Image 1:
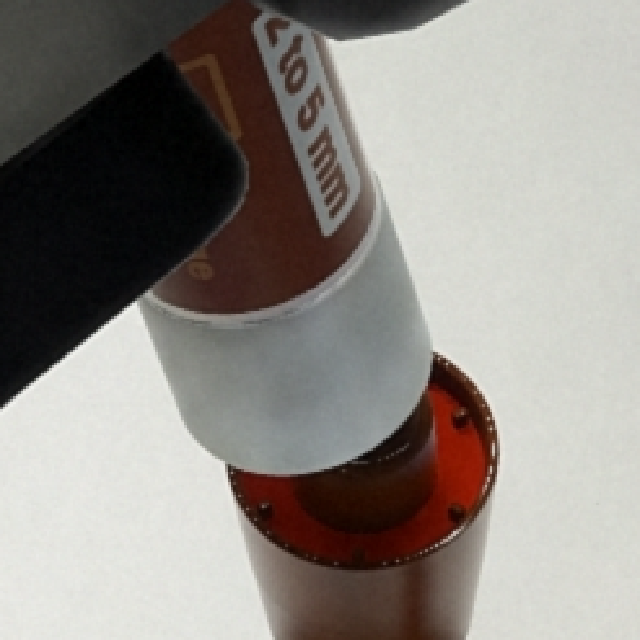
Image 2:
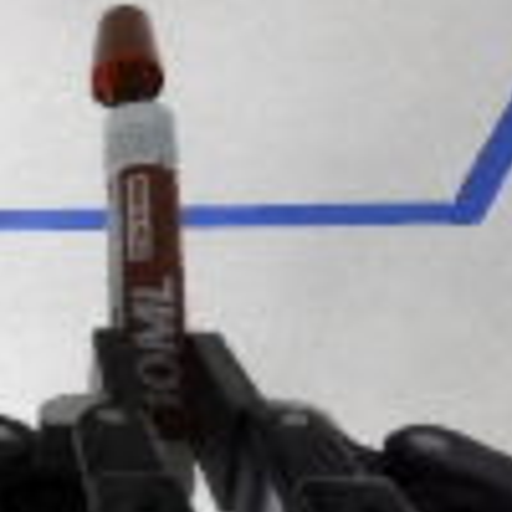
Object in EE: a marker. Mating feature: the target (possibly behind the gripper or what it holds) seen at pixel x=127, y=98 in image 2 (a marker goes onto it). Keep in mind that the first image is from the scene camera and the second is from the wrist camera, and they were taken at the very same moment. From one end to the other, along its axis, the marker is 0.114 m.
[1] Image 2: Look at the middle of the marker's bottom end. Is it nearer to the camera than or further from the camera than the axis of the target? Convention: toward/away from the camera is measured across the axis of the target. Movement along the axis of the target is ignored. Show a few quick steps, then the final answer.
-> Image 2: leading end at (138, 121), target at (127, 98)
Image 1: leading end at (305, 374), target at (360, 410)
Let g be the gap along the axis, d the offset away from image 2's camera, and s the offset to the right in image 2
s ≈ 2.6 mm
In image 2 it looks 5.8 mm out along the axis: 0.67 g + 0.75 d - 0.01 s = 5.8
In image 1 it looks -3.6 mm across the axis (right is positive): -0.79 d - 0.61 s = -3.6
Solving: g = 5.8 mm, d = 2.5 mm
Answer: further
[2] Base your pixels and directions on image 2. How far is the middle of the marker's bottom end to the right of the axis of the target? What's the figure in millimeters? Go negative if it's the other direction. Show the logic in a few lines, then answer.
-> Leading end at (138, 121), target at (127, 98)
Gap along the axis ≈ 6.0 mm
Pushed straight on, it lands at (137, 104)
Its miss has a component of 10.6 px to the right
Scale that way ≈ 4.04 px/mm
Offset = 10.6 / 4.04 = 2.6 mm
Answer: 2.6
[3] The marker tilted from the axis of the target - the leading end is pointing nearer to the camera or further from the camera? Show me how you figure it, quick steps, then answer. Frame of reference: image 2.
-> If it were straight, the marker would be seen about 43° from end-on
It's seen about 57° from end-on
Its rear end leans 57 - 43 = 14° further from the camera, so its leading end points nearer to the camera
Answer: nearer
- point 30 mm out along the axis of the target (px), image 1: (348, 170)
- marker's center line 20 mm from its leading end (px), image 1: (236, 182)
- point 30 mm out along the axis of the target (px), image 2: (130, 187)
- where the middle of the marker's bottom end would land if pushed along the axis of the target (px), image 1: (307, 419)
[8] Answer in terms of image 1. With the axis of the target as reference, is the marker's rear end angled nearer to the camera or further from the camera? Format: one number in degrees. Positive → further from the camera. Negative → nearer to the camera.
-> 9
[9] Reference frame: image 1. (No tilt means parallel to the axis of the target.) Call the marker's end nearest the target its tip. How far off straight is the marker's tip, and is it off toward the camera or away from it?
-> 9°, toward the camera
